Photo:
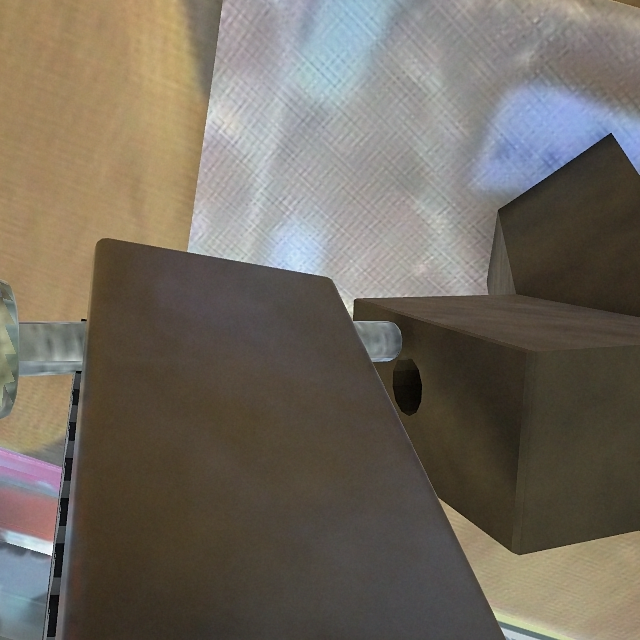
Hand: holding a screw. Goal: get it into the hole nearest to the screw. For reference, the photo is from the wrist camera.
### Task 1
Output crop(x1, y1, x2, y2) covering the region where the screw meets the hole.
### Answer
crop(270, 250, 520, 500)
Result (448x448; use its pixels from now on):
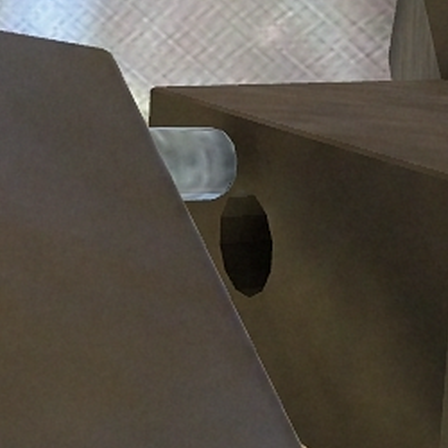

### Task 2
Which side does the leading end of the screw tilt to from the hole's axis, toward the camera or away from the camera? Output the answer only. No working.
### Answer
away

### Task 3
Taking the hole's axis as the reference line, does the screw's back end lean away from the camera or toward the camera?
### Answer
toward

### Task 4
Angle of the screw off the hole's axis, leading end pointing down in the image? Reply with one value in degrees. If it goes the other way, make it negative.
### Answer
1

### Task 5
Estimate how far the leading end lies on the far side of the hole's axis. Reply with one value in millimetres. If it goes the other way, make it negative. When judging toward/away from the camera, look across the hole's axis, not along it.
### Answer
-0.5

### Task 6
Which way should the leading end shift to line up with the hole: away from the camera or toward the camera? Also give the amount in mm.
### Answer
away, 0.5 mm

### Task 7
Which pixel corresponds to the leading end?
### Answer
[218, 162]

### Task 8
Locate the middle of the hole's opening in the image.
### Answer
[244, 243]

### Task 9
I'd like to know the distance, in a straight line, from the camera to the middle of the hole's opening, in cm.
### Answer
8.1 cm

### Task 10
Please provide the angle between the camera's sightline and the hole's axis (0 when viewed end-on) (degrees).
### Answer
61 deg

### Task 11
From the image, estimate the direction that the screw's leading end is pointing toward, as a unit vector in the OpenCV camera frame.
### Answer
[0.85, 0.00, 0.53]

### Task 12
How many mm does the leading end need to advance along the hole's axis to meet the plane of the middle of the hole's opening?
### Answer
1.8 mm

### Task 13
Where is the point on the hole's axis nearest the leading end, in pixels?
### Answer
[221, 245]
